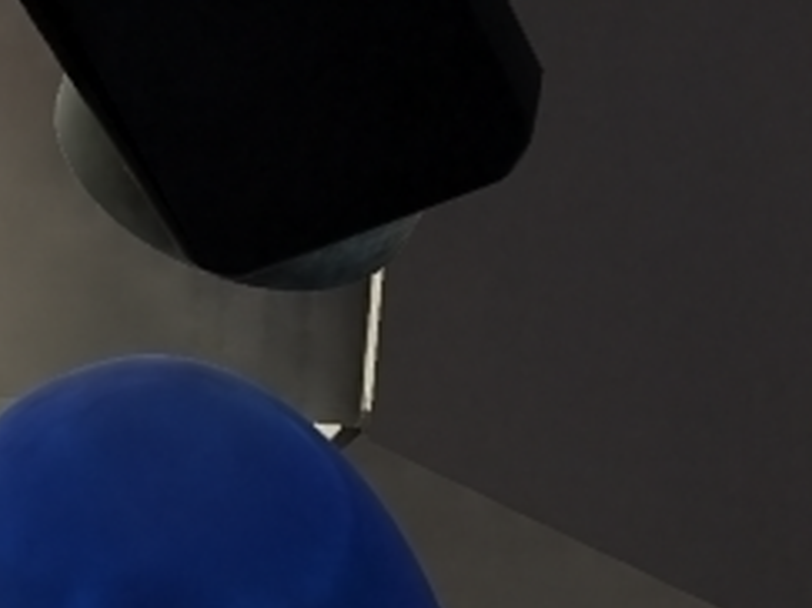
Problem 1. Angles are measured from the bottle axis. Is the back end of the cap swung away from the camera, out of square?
No
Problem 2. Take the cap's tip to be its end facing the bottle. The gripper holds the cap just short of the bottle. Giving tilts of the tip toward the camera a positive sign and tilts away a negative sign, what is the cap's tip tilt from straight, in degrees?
-3°
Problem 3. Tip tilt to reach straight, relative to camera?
3° toward the camera.
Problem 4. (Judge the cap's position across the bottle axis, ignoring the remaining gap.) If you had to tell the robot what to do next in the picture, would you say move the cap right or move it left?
I'd say move it left.
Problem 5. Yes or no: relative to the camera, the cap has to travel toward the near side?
No
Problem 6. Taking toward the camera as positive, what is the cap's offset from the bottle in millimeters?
2.5 mm
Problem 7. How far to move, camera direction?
2.5 mm away from the camera.
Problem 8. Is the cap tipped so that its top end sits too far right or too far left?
right
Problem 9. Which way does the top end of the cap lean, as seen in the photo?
Right
